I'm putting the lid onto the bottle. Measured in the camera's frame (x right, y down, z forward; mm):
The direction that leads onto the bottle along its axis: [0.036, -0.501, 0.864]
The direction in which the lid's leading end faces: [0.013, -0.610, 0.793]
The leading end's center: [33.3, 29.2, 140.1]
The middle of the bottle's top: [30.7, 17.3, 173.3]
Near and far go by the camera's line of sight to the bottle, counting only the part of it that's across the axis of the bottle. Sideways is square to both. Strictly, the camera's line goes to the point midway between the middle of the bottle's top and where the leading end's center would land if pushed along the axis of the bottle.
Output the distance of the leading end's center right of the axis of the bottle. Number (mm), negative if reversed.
5

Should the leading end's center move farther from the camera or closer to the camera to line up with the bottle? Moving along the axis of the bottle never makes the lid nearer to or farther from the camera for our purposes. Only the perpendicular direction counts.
farther

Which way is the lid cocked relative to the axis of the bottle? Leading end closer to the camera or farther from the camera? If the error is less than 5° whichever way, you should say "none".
closer
